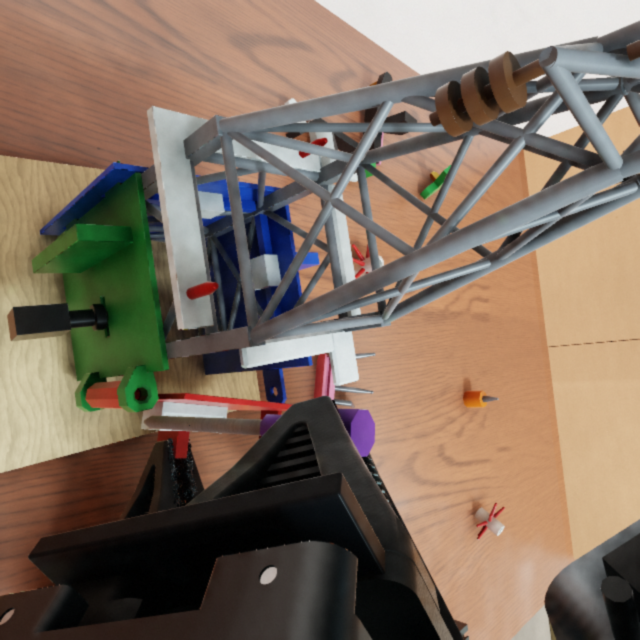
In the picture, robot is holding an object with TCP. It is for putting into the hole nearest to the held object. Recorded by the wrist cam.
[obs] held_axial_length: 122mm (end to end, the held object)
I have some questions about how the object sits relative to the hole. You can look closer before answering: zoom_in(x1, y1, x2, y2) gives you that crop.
zoom_in(100, 350, 220, 470)
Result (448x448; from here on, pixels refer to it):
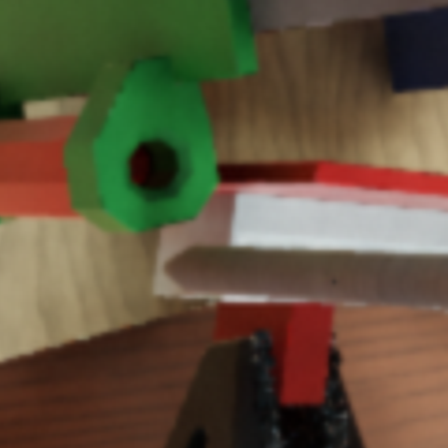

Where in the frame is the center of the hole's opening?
[157, 164]

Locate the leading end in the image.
[169, 267]

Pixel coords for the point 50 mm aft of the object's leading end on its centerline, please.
[431, 280]

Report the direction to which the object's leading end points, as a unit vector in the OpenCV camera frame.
[-0.80, 0.10, 0.59]

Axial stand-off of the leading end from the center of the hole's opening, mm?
4.1 mm

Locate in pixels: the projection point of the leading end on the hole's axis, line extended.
[171, 164]

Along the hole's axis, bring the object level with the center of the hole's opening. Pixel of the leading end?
[155, 266]

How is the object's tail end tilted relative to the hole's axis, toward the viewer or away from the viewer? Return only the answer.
away

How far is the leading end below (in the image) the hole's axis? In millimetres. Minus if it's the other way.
13.1

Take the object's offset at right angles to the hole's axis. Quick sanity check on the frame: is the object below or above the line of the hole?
Below
